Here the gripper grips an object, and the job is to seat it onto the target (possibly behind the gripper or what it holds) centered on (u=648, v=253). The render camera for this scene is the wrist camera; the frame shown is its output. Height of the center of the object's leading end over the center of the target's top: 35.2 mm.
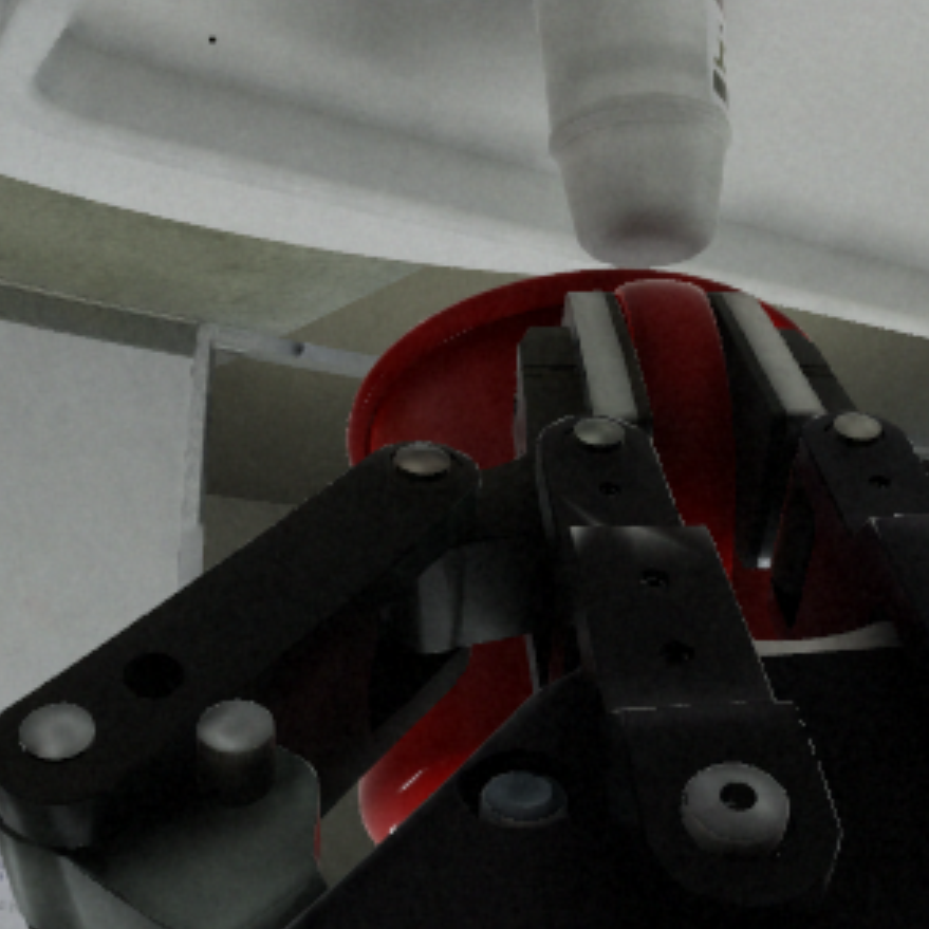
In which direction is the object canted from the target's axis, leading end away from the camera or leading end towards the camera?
Away

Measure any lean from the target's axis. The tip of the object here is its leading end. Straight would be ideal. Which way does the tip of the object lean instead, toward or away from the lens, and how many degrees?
Away from the lens, 27°

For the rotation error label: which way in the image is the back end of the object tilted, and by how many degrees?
Right, 4°

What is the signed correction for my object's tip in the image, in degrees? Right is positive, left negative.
4°

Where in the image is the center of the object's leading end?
(591, 432)

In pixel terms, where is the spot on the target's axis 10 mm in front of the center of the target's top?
(650, 301)

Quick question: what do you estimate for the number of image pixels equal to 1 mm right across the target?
5.1

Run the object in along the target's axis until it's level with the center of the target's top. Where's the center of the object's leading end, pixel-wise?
(586, 258)
